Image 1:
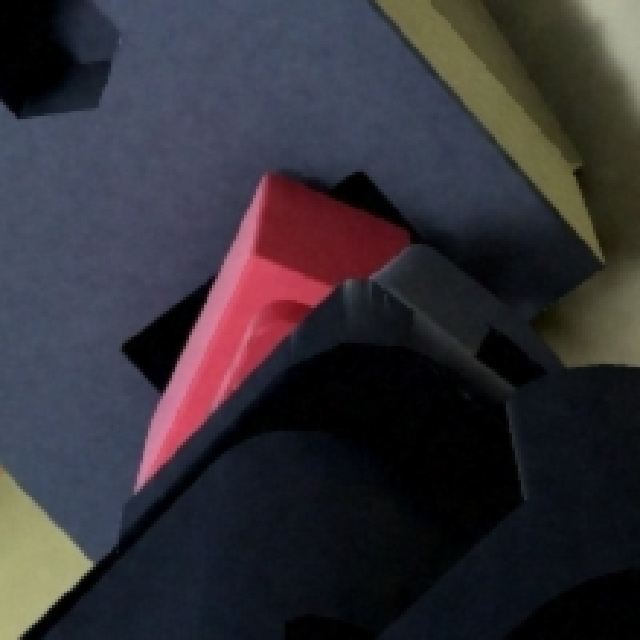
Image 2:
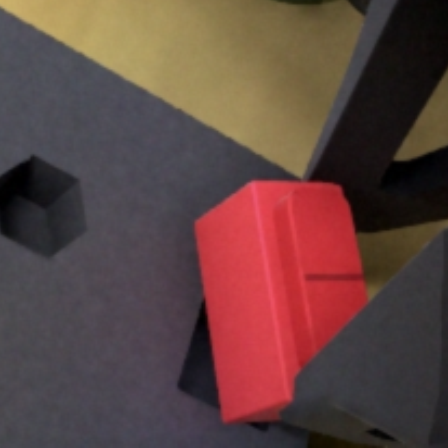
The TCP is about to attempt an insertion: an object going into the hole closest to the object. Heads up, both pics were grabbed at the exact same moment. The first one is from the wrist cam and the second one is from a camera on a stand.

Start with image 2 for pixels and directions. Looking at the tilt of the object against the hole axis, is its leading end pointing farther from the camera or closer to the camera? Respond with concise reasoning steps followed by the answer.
If it were straight, the object would be seen about 35° from end-on
It's seen about 32° from end-on
Its tail end leans 35 - 32 = 3° closer to the camera, so its leading end points farther from the camera
Final answer: farther

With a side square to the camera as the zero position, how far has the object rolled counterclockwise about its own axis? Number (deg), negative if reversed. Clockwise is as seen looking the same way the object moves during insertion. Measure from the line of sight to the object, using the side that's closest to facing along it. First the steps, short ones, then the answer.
Across its leading end, its midline runs from x=236, y=221 to x=268, y=421
Square to the camera, that would run from x=206, y=227 to x=298, y=412
So it's rolled about 21° clockwise
Final answer: -21

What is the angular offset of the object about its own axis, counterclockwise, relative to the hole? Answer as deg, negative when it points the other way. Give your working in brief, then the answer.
Across its leading end, its midline runs from x=236, y=221 to x=268, y=421
Matched to the hole, that would run from x=276, y=231 to x=224, y=412
So it's rolled about 27° counterclockwise
Final answer: 27

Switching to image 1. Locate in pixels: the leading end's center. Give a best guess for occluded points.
x=277, y=329

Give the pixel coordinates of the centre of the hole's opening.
x=288, y=316

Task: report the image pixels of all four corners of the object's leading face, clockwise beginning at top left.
x=266, y=169, x=412, y=231, x=287, y=482, x=150, y=423

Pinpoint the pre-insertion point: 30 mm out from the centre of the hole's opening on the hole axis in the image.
x=283, y=483

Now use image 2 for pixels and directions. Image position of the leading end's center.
x=251, y=317

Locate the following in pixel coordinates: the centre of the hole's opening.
x=248, y=315

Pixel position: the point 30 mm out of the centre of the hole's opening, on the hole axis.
x=361, y=262

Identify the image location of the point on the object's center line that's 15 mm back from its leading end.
x=301, y=293

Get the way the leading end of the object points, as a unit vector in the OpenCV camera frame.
[-0.38, 0.37, 0.85]

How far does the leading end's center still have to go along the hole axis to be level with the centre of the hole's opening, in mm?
2.0 mm

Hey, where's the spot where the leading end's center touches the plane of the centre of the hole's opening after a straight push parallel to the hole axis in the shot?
x=245, y=321

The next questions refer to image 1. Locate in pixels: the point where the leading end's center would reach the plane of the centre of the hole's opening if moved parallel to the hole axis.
x=277, y=320

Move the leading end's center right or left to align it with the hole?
right

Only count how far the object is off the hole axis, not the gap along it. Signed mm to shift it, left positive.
-1.0 mm
